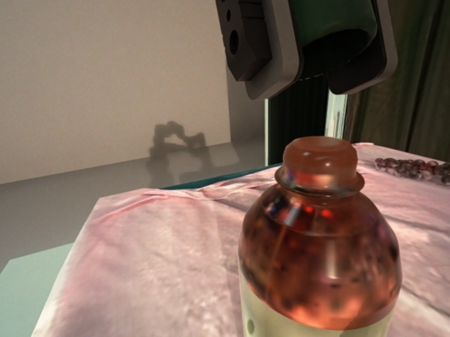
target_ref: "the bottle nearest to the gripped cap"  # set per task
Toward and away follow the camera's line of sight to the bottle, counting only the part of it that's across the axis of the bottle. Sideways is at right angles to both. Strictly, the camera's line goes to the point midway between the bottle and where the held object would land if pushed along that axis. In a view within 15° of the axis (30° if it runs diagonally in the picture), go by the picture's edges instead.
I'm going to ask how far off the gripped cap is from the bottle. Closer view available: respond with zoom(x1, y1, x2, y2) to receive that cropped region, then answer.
zoom(190, 0, 450, 260)
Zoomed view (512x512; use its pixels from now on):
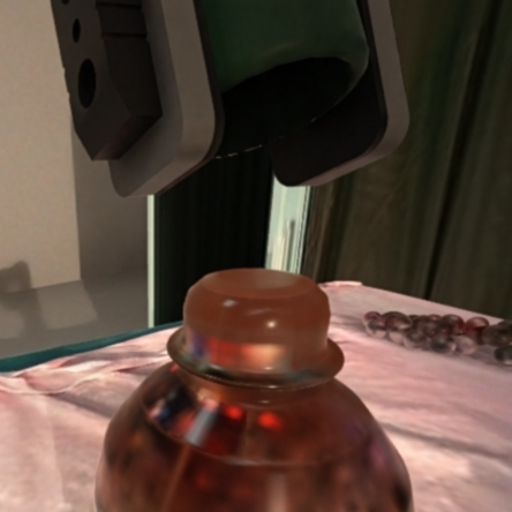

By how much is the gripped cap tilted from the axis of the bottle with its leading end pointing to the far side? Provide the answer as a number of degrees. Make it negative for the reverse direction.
-22

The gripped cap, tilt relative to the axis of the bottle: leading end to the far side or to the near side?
Near side

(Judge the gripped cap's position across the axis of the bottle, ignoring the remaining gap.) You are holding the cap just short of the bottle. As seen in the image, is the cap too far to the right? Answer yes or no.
No

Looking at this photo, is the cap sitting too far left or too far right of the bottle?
It's sitting too far left.

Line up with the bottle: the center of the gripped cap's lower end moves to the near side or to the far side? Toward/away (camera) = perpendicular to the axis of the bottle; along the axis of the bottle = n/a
Far side

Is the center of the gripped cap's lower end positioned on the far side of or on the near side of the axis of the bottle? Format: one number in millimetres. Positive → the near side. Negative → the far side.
1.7

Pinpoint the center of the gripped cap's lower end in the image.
(260, 117)

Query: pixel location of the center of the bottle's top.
(256, 277)

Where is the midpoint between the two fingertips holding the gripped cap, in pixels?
(251, 135)

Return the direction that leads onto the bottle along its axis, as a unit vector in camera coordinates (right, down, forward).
[0.08, 0.92, 0.38]

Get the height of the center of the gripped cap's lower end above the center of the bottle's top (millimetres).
27.4

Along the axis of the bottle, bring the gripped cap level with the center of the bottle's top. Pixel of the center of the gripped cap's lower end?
(247, 280)
